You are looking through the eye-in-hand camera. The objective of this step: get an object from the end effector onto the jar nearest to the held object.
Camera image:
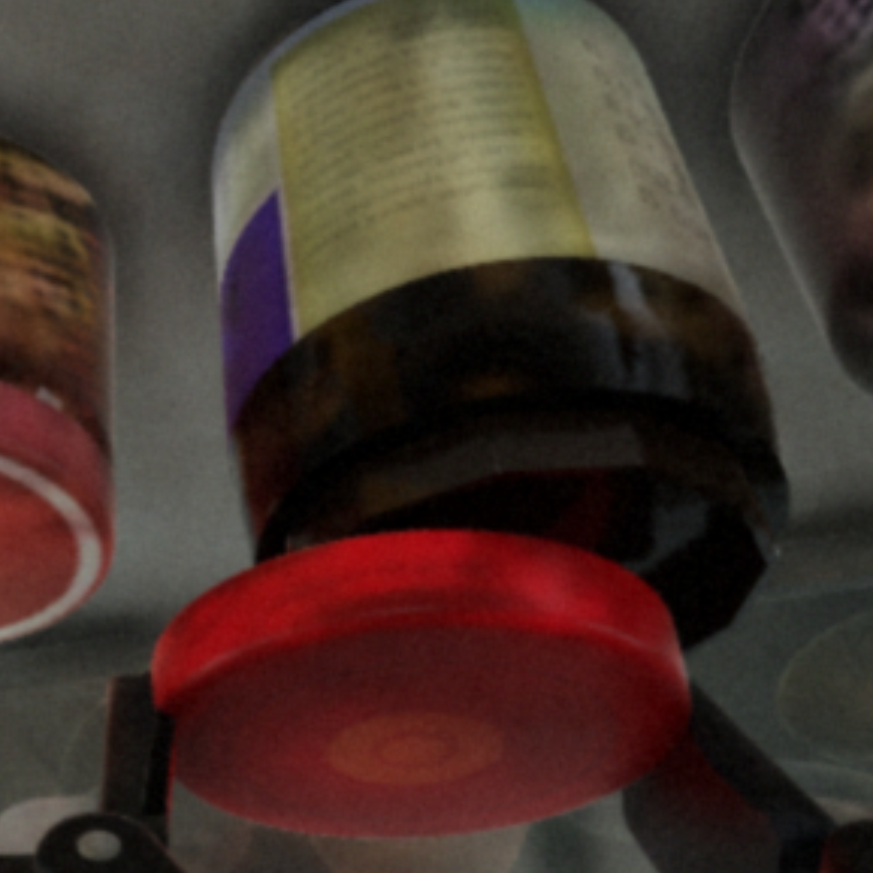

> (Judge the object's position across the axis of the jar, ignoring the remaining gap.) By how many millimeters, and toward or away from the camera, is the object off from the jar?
6.7 mm away from the camera.
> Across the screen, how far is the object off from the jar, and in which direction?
15.4 mm to the left
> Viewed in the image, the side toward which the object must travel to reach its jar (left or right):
Right
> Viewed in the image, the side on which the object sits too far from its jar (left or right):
Left
